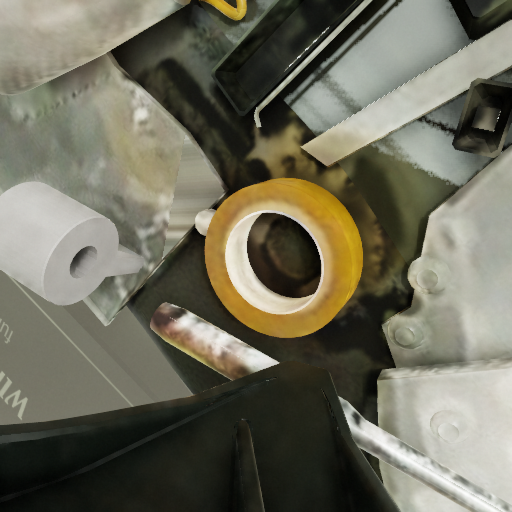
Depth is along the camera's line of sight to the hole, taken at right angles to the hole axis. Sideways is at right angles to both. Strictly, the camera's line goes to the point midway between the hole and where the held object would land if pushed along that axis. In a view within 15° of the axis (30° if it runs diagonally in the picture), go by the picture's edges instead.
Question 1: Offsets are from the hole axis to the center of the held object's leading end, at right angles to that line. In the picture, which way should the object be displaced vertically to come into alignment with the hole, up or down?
Up

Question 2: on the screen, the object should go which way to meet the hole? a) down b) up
b

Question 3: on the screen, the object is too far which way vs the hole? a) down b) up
a

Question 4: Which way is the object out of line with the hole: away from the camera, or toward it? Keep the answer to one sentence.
It is out of line toward the camera.
